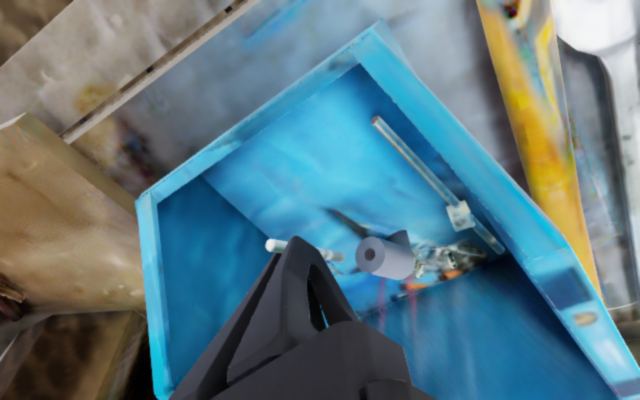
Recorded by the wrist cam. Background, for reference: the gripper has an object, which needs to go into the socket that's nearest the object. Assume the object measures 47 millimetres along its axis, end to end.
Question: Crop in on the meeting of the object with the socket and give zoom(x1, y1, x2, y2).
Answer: zoom(310, 220, 410, 320)
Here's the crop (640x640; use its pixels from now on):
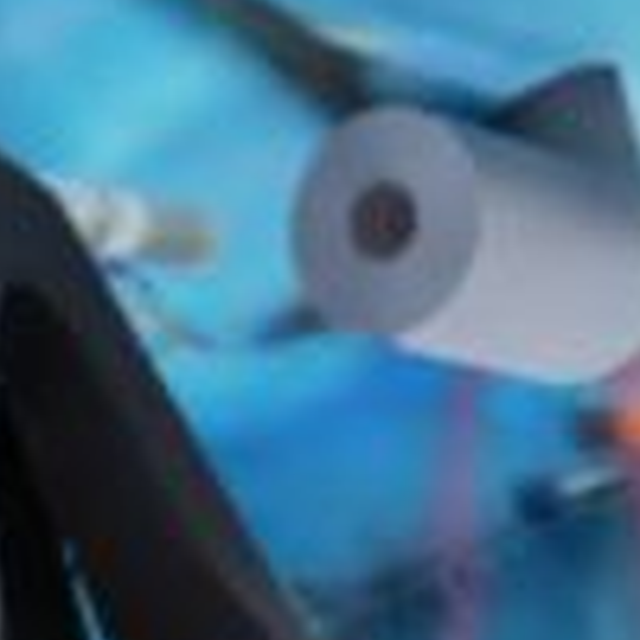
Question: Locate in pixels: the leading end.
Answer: (199, 239)
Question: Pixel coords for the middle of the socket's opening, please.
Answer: (383, 220)
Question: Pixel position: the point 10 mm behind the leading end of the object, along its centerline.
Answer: (115, 225)
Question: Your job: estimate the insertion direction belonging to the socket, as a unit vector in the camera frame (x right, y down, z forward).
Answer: [0.65, 0.25, 0.71]
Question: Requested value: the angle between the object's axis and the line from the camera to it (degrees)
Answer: 37°
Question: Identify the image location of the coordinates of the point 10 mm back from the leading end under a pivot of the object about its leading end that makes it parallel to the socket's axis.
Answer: (111, 217)
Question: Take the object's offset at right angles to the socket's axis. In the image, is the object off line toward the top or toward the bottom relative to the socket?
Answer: Toward the bottom
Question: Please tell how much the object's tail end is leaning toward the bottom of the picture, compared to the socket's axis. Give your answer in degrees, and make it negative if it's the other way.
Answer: 3
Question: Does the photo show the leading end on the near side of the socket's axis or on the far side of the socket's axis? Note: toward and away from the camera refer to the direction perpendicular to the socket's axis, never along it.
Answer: Far side
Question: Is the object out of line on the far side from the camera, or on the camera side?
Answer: On the far side from the camera, 2.0 mm.
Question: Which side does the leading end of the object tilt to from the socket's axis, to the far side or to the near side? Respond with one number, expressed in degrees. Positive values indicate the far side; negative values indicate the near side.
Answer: 3
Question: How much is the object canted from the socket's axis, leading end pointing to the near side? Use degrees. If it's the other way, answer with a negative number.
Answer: -3
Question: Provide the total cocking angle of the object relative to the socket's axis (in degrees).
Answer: 4°
